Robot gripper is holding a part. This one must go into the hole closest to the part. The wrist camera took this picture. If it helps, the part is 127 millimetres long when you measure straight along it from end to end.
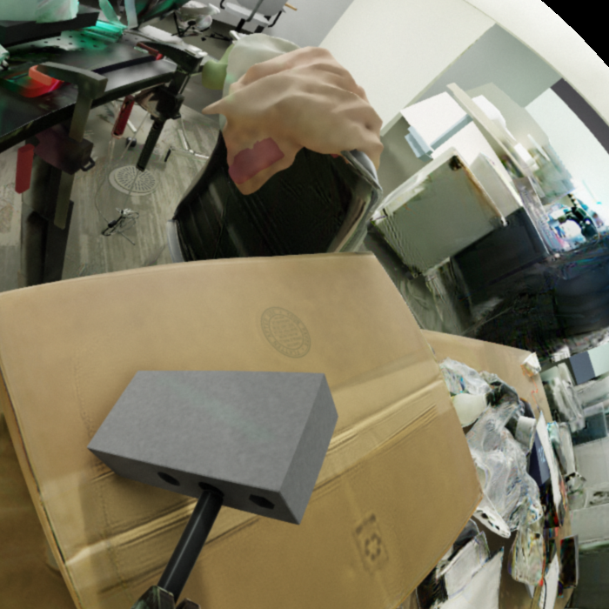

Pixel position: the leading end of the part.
[214, 494]
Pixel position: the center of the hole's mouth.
[211, 489]
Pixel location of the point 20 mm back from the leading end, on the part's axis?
[196, 533]
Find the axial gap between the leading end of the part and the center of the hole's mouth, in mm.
1
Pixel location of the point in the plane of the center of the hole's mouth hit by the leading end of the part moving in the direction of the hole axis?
[214, 492]
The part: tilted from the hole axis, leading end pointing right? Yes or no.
No
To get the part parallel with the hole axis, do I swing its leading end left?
No
